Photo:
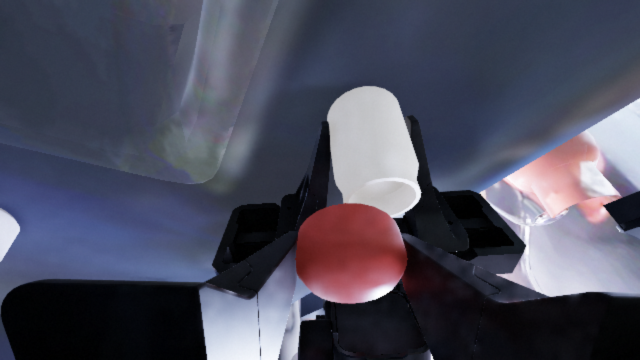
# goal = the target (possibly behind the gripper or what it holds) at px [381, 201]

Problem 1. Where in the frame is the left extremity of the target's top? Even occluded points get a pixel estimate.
(343, 207)
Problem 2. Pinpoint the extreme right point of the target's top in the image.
(421, 195)
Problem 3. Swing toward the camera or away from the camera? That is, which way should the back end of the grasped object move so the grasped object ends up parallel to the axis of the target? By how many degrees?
away, 16°
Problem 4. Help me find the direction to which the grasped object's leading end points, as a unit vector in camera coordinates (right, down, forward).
[0.01, -0.59, 0.80]
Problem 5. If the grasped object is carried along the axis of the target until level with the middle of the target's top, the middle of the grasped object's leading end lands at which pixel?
(343, 205)
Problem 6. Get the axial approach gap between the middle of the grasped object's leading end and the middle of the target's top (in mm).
17 mm
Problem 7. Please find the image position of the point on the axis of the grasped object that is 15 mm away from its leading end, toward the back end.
(351, 273)
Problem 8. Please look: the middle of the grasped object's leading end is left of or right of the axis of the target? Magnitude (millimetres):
left, 17 mm
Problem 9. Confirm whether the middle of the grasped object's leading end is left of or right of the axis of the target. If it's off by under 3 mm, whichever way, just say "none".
left
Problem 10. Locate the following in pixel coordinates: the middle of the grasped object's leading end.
(348, 241)
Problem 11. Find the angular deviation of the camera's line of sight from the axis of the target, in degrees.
59°
